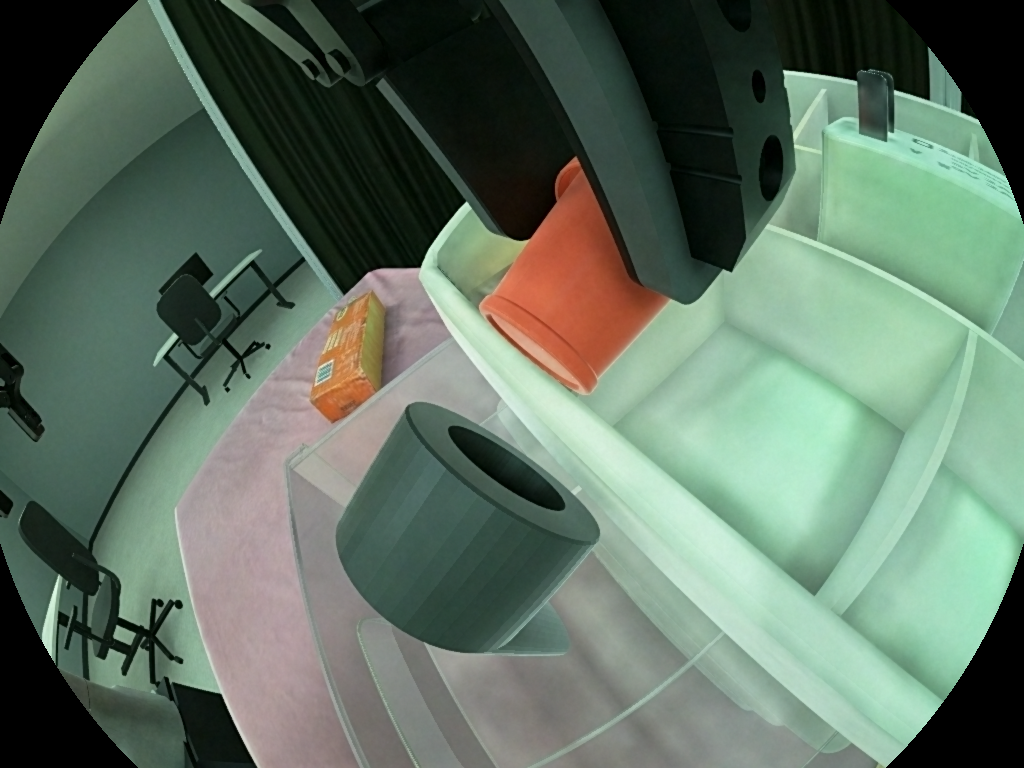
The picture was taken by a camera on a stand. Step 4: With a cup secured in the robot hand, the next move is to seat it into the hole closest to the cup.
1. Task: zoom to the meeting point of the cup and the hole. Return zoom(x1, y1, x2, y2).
zoom(140, 158, 750, 768)
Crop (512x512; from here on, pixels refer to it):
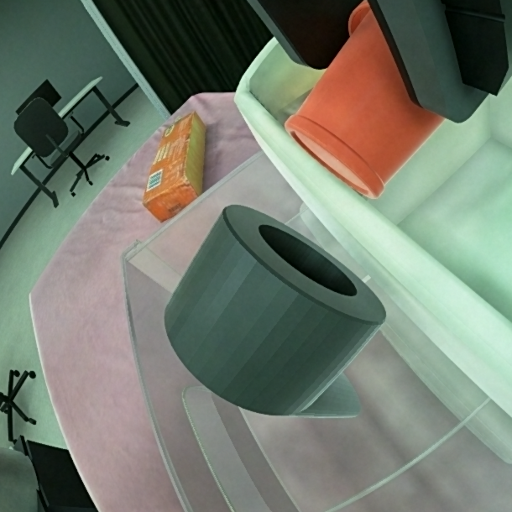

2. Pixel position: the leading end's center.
[329, 163]

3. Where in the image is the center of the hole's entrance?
[308, 258]

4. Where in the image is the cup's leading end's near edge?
[330, 152]

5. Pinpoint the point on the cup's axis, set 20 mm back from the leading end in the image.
[393, 83]

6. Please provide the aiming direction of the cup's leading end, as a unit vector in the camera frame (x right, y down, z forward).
[-0.63, 0.78, -0.03]

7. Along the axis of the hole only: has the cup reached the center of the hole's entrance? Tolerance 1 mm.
no

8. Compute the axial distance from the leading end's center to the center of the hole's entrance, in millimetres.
19.6 mm

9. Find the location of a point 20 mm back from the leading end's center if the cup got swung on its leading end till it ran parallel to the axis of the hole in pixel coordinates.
[388, 76]

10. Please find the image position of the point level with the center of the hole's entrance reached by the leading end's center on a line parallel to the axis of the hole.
[268, 252]

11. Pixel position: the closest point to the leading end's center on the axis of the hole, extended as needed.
[357, 188]

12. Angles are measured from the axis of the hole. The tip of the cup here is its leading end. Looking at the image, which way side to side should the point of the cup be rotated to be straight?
Right

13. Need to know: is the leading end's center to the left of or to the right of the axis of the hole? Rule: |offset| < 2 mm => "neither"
left

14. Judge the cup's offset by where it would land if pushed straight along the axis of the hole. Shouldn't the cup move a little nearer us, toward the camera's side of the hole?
No

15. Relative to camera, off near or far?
Near

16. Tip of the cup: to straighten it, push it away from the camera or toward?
Away
